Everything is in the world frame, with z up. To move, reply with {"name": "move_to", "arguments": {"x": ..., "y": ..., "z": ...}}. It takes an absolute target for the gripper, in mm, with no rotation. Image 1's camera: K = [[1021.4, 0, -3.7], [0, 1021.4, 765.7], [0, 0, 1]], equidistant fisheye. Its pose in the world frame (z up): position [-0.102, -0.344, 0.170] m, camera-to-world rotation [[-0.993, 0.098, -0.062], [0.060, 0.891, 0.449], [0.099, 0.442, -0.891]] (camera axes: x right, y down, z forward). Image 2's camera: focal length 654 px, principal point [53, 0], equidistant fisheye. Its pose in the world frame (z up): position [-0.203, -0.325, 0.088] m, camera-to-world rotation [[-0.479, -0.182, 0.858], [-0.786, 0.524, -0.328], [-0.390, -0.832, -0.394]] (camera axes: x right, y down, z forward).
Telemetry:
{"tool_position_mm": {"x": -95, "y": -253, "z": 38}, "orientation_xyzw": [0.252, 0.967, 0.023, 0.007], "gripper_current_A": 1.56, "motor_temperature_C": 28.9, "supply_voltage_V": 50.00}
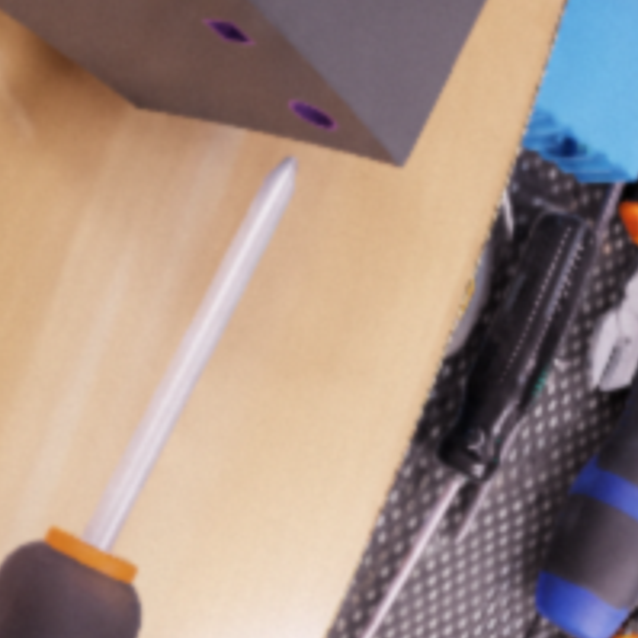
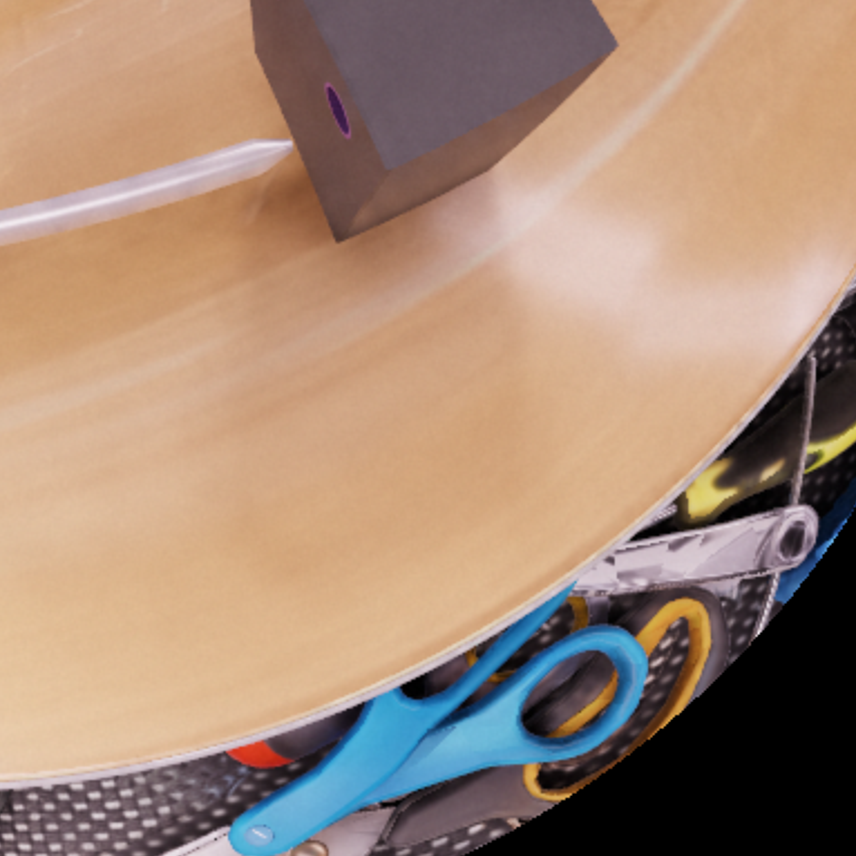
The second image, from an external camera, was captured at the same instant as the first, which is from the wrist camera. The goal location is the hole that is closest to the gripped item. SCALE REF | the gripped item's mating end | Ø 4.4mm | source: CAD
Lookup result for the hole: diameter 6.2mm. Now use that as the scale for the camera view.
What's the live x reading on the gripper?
-95
